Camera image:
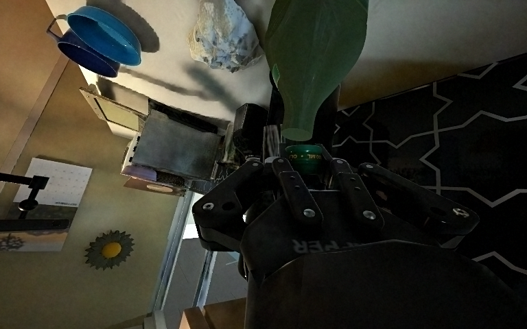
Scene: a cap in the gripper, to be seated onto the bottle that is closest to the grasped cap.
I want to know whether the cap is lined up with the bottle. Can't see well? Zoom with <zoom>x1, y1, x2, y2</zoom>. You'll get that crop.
<zoom>240, 120, 340, 220</zoom>
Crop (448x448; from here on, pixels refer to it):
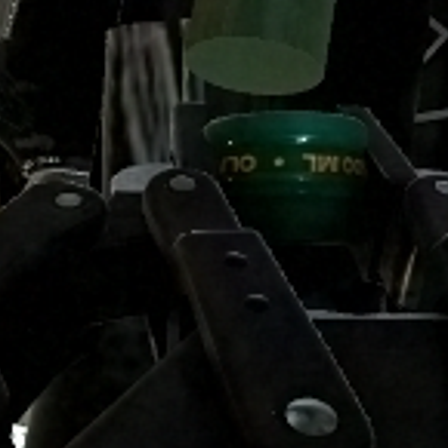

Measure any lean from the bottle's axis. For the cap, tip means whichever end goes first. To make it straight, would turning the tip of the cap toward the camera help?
No

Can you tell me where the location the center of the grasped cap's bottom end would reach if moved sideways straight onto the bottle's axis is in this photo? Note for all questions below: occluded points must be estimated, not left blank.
(248, 94)

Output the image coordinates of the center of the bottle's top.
(252, 68)

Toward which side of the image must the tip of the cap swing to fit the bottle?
Right

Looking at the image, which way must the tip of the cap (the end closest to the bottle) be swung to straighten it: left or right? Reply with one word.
right

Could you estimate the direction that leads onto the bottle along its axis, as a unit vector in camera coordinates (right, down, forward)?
[0.20, -0.96, 0.20]

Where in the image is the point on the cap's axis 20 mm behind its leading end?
(282, 226)

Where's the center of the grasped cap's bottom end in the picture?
(283, 124)

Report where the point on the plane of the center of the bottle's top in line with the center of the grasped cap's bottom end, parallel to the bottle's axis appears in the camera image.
(287, 100)

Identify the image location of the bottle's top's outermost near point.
(255, 37)

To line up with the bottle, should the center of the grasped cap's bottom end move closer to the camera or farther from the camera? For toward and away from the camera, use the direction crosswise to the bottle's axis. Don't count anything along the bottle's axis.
closer

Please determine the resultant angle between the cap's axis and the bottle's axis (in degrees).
13 deg
